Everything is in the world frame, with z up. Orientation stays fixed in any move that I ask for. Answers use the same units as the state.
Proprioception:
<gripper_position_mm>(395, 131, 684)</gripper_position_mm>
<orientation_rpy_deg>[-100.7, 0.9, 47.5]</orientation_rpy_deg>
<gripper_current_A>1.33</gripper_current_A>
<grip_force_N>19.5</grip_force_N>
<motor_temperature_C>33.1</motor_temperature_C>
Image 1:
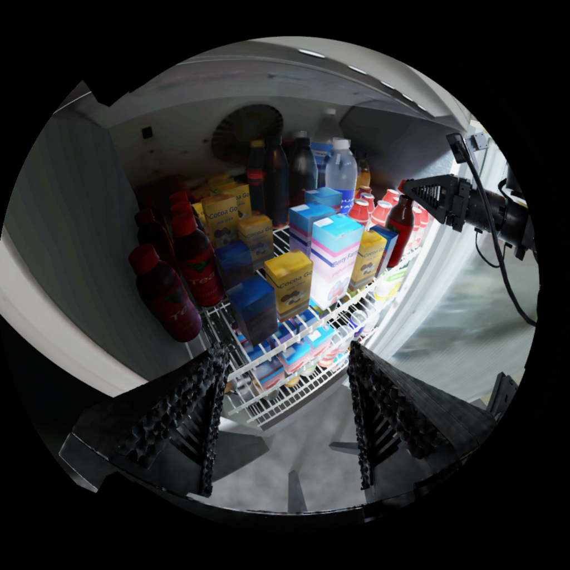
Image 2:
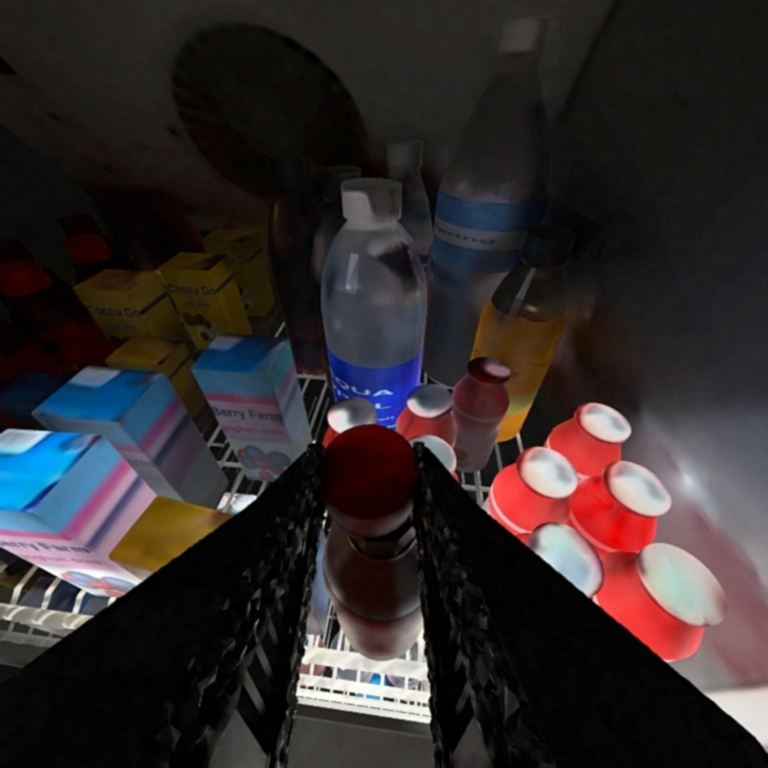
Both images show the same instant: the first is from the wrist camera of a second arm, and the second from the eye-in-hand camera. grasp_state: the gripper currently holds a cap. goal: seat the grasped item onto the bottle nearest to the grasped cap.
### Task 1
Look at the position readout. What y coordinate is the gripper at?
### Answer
131 mm
